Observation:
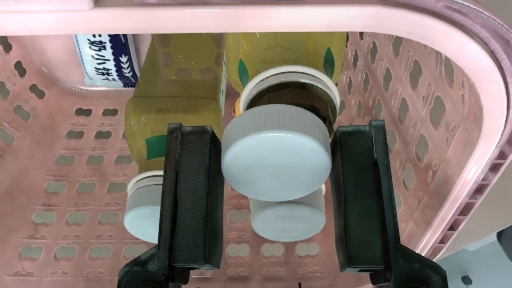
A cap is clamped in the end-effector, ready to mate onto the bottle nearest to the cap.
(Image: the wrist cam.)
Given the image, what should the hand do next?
Move the cap 6.4 mm right and 7.1 mm away from the camera. Then slide it straight on.
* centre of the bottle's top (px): (291, 133)
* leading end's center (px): (275, 143)
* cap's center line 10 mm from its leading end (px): (276, 165)
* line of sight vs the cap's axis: 47.3°
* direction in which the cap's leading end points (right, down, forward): [0.01, -0.73, 0.68]
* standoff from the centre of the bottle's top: 11.1 mm
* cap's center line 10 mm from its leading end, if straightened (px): (276, 165)
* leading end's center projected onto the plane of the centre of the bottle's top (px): (274, 122)
